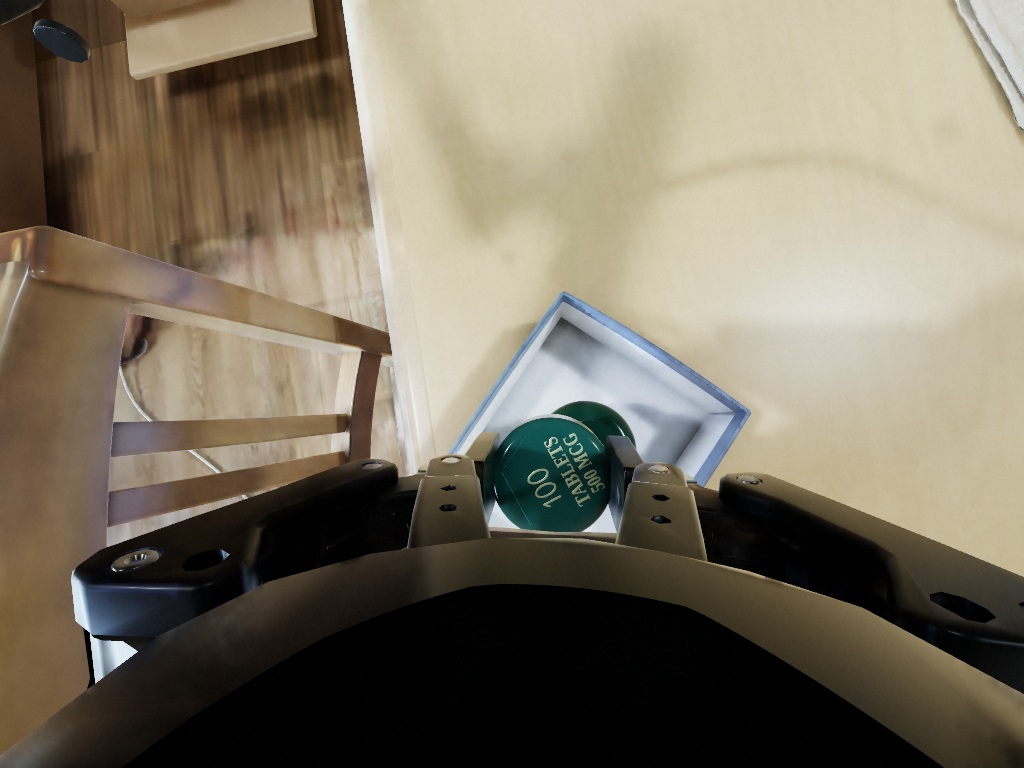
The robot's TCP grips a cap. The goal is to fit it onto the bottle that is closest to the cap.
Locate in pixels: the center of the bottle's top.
(590, 455)
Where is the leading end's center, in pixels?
(551, 467)
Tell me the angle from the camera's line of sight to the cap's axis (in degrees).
12
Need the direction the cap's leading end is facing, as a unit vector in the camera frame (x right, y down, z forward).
[0.10, -0.02, 0.99]
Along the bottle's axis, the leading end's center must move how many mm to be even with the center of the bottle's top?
Hard to tell when looking along the axis: about 21 to 41 mm. A look from the side would settle it.
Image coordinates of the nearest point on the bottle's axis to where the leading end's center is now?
(599, 464)
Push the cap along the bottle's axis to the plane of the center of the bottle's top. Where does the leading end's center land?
(551, 458)
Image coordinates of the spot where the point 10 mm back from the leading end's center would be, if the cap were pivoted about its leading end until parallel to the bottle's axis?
(552, 471)
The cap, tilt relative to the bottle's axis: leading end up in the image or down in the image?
Up
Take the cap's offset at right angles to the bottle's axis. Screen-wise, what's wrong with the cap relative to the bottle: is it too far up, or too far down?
It's too far down on the screen.
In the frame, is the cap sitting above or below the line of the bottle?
Below
